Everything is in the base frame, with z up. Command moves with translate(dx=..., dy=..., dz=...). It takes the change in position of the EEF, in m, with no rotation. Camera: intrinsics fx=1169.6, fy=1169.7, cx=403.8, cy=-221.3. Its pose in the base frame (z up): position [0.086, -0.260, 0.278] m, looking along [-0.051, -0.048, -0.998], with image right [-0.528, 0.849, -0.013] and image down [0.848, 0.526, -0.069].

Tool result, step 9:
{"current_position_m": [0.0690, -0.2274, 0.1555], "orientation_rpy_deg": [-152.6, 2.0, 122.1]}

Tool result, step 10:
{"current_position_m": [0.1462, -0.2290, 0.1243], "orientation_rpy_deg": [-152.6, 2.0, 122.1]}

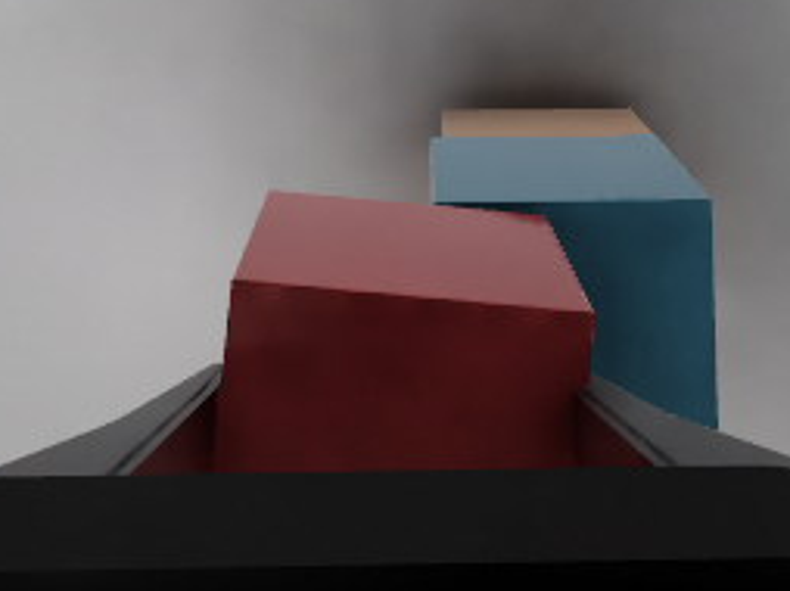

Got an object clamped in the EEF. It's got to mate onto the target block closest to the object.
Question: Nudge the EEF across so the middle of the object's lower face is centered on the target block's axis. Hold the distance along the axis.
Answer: translate(dx=-0.0135, dy=0.0220, dz=0.0000)

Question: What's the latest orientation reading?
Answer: [-152.6, 2.0, 122.1]

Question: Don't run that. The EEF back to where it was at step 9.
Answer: translate(dx=-0.0772, dy=0.0016, dz=0.0312)
